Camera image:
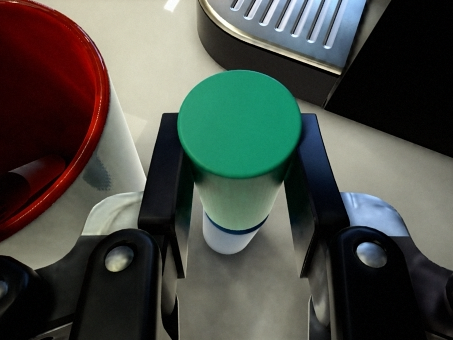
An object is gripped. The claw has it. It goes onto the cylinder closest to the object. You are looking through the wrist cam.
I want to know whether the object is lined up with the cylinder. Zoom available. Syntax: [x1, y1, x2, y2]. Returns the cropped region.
[120, 90, 300, 270]
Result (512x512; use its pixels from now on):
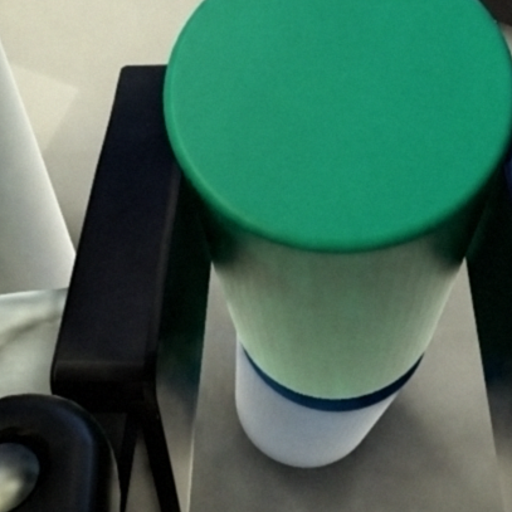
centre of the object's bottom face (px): (334, 297)
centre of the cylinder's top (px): (334, 313)
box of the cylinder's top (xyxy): [237, 223, 430, 411]
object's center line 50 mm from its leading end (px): (338, 134)
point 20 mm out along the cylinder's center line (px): (349, 267)
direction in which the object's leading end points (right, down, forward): [0.03, 0.37, 0.93]
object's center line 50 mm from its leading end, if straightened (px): (388, 127)
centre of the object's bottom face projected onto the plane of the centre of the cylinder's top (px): (329, 314)
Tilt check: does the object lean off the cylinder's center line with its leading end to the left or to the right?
right
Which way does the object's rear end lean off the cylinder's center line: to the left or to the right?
left
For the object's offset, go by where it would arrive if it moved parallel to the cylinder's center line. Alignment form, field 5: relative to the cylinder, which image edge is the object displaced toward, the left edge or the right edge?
Left edge
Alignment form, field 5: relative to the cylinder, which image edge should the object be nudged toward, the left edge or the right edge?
Right edge
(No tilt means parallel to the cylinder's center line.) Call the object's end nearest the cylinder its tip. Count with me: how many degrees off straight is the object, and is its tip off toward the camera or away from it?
2 degrees, away from the camera.
